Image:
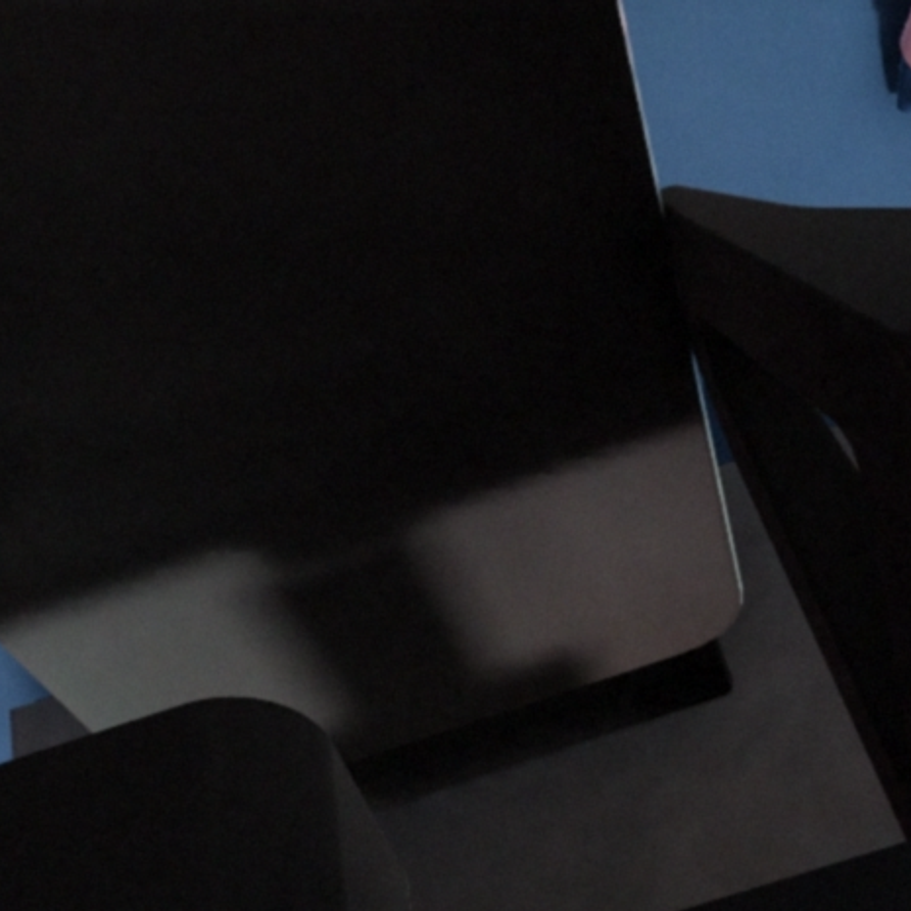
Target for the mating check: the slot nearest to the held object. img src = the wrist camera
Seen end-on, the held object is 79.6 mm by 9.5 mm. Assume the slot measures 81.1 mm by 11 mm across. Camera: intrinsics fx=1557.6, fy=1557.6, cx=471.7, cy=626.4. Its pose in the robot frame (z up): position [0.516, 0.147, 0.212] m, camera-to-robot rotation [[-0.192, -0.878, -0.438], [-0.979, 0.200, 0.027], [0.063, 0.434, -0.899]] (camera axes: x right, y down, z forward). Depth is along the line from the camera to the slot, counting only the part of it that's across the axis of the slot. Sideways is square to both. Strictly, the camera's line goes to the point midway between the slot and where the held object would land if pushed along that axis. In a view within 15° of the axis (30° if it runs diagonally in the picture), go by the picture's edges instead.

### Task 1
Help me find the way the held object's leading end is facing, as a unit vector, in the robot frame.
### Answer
[-0.84, -0.12, -0.52]
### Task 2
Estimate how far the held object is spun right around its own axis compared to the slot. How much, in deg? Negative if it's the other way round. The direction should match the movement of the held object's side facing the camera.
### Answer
-1
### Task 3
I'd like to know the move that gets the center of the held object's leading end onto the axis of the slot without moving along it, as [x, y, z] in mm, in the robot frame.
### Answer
[-1.1, 4.5, 0.7]
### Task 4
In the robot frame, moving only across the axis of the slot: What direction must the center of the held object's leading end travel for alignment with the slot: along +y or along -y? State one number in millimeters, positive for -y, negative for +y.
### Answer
-4.5
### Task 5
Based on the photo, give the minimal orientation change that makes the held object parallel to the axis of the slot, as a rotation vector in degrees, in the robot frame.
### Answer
[0, 1, 0]
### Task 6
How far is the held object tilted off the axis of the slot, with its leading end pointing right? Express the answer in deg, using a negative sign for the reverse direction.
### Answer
0
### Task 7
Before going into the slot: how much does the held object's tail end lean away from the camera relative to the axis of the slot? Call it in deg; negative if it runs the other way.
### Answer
-1
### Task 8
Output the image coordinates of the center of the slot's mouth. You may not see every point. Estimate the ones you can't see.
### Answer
(442, 751)
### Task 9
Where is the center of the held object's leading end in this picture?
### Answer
(453, 700)
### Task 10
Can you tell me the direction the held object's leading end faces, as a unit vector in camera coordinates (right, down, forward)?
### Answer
[0.25, 0.49, 0.83]
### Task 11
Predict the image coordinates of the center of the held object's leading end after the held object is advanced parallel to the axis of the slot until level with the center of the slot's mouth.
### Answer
(473, 735)
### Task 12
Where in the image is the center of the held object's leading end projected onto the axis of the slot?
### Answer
(422, 716)
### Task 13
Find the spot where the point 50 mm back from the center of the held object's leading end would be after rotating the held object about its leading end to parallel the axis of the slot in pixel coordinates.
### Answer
(331, 481)
